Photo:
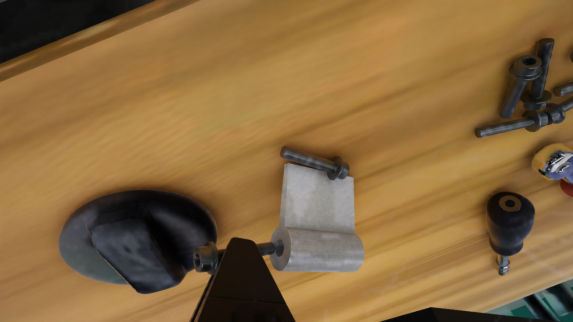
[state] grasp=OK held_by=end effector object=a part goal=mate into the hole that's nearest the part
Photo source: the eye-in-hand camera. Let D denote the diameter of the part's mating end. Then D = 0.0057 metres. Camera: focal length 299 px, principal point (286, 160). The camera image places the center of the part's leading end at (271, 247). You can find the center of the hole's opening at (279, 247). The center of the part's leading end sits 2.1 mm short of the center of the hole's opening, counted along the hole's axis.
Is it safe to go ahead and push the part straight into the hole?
Not yet. Swing the part's back end 10 degrees up in the image and 7 degrees farther from the camera, pivoting on its leading end. Shift the part 3.9 mm closer to the camera. Then slide it straight in.
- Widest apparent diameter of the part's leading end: 13 px
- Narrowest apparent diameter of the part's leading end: 7 px
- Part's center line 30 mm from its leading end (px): (212, 257)
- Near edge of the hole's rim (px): (284, 248)
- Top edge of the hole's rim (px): (280, 239)
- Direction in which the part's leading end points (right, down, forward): [0.78, 0.04, 0.62]
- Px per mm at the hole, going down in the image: 2.2
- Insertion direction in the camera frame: [0.85, 0.19, 0.48]
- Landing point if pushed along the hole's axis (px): (275, 248)
